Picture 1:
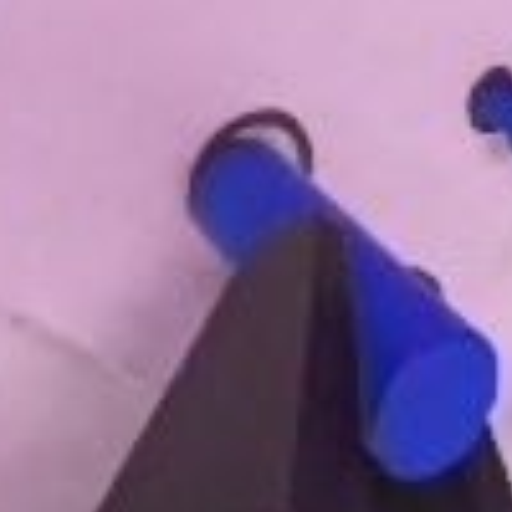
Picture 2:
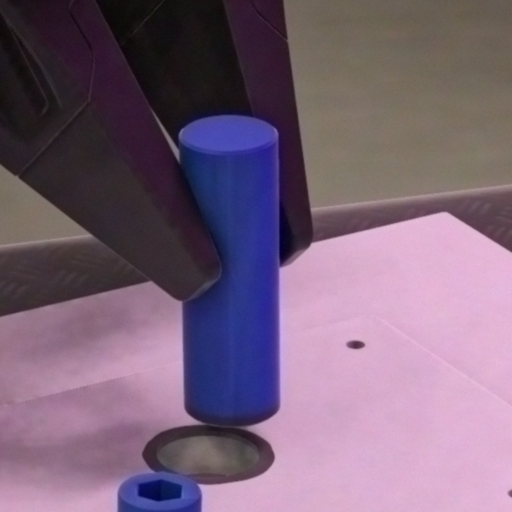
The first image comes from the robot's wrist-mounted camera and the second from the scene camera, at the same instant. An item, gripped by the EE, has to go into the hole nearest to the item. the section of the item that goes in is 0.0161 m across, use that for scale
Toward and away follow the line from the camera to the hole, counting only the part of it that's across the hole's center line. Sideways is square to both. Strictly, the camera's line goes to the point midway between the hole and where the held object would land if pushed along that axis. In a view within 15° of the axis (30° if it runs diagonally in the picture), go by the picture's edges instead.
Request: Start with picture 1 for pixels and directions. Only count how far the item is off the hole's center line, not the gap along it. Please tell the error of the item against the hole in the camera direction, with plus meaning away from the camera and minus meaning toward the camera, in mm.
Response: -5.9 mm

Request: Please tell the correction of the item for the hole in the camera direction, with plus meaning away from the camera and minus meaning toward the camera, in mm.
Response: +5.9 mm
